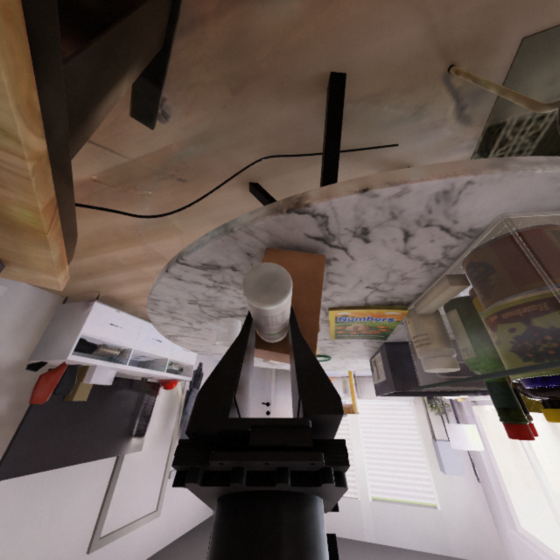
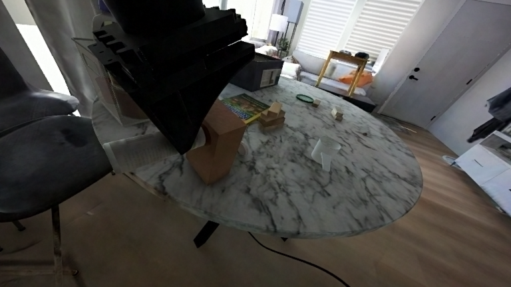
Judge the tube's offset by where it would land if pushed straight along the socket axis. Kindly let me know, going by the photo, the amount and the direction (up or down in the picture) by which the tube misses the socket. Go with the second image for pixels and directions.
Up, 2.5 mm
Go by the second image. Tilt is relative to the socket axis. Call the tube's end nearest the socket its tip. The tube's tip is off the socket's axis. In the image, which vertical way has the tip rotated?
Down
